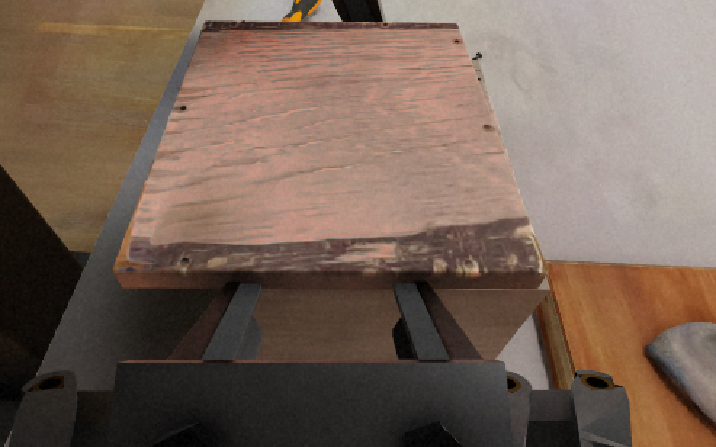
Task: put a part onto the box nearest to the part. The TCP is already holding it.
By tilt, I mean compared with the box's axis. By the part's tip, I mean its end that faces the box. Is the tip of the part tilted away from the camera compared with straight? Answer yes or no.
no
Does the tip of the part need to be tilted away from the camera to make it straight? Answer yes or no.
yes
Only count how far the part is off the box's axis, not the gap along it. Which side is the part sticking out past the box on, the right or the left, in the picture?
left
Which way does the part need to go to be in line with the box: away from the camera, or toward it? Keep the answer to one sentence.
It needs to go away from the camera.
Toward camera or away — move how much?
23.9 mm away from the camera.
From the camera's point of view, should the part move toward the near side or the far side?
Toward the far side.
